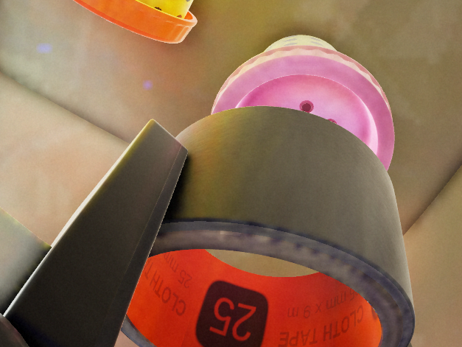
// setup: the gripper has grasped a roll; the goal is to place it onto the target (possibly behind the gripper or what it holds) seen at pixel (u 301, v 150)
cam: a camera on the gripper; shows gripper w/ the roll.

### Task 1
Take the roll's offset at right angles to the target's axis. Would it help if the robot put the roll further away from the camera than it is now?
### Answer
Yes
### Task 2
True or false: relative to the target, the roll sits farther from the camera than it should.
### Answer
False
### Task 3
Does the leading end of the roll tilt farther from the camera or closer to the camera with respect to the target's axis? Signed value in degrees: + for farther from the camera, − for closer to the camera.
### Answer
-4
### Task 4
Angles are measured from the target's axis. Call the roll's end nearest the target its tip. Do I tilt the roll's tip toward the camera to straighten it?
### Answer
No.
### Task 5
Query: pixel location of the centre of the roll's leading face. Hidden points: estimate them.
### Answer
[271, 214]
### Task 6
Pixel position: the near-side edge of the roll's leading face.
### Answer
[274, 103]
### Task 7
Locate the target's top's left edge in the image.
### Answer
[206, 144]
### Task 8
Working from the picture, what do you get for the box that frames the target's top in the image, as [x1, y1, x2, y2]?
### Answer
[206, 57, 394, 223]
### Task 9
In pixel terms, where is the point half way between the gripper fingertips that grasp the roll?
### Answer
[248, 267]
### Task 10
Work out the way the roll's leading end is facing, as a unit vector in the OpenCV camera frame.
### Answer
[0.17, -0.47, 0.87]
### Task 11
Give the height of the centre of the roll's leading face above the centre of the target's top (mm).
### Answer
30.8
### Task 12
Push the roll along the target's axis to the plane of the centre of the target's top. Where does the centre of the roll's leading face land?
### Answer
[280, 138]
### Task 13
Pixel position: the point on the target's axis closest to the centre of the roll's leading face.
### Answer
[299, 228]
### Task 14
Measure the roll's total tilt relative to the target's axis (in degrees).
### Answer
5
